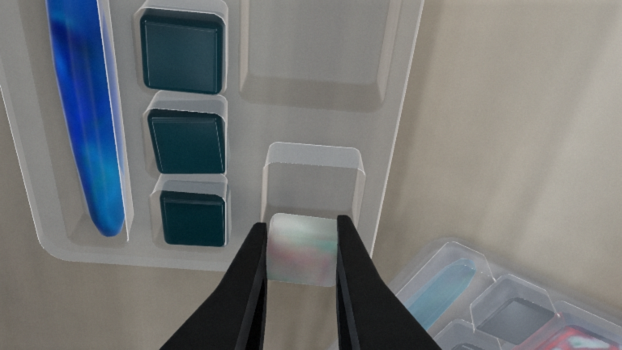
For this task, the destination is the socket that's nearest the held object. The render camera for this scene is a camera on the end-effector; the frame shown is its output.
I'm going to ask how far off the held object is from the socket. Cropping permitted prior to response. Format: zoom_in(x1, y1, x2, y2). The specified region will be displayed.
zoom_in(210, 110, 430, 330)
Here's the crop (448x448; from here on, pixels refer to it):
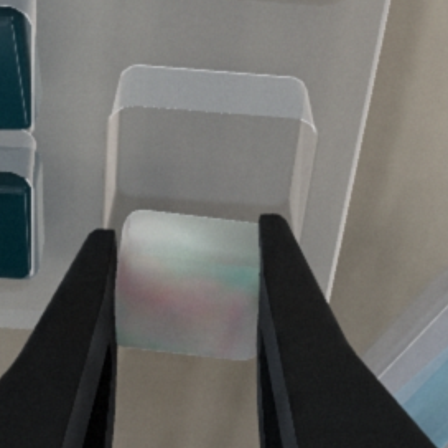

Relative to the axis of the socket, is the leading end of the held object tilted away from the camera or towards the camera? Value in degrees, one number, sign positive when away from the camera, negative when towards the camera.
-0.2

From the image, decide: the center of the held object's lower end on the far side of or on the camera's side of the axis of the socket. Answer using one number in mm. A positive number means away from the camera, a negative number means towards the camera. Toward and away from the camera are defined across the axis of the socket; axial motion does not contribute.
3.7
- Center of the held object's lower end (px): (194,260)
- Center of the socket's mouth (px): (206,190)
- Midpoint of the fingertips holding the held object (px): (187,250)
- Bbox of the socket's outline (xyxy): [100, 105, 321, 267]
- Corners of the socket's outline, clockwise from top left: (108,105), (321,122), (295,267), (100,252)
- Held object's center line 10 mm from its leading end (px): (193,313)
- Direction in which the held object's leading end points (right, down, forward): [0.01, -0.61, 0.79]
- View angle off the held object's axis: 43.4°

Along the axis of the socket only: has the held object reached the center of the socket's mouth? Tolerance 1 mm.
No
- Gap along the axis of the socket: 10.7 mm
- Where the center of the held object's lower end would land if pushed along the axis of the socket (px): (195,209)
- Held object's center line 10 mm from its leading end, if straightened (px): (192,313)
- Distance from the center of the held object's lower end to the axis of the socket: 4.0 mm
